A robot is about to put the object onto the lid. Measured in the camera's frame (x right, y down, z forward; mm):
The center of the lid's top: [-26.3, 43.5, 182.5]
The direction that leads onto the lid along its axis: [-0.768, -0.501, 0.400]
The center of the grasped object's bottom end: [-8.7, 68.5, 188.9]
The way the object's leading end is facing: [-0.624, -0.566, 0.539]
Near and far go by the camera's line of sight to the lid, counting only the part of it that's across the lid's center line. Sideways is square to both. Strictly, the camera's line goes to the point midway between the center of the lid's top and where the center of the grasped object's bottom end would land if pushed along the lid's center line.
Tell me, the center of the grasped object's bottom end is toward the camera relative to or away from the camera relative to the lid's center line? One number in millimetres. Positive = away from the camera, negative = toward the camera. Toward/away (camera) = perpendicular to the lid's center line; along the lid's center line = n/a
19.9

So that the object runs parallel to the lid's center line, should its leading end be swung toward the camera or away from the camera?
toward

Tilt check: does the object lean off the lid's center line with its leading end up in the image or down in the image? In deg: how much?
up, 10 degrees

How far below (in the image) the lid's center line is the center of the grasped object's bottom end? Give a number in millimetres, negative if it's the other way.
5.6
